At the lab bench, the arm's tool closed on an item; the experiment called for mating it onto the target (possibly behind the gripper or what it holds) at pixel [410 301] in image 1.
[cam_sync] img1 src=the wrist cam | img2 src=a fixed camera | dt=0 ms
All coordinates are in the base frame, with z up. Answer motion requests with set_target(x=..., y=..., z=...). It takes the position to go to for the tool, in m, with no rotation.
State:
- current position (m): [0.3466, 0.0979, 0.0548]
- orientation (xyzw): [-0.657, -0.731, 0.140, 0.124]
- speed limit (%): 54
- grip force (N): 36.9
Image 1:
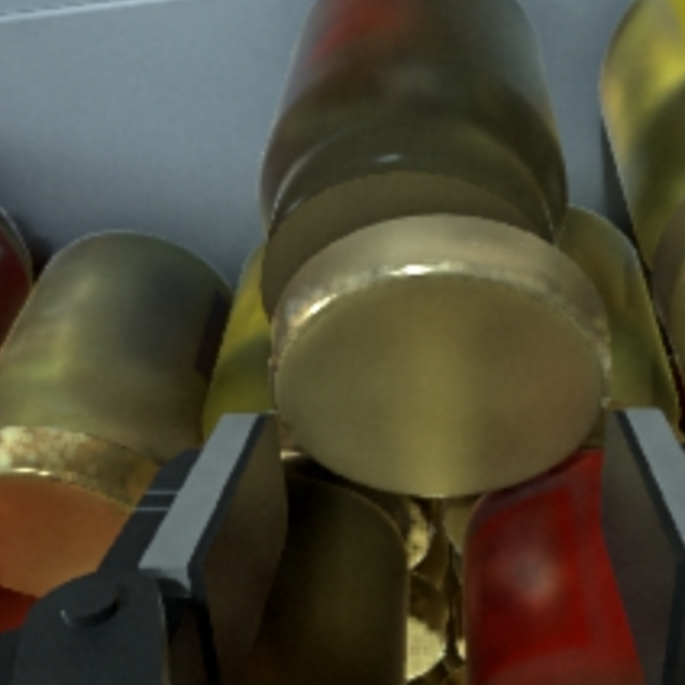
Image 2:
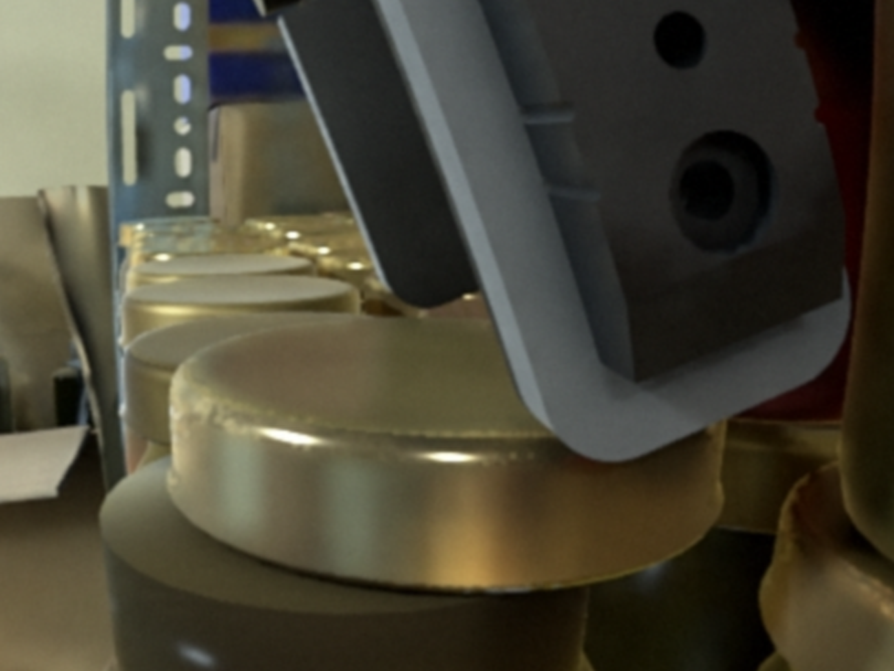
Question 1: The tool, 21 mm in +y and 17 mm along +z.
set_target(x=0.3466, y=0.1189, z=0.0718)
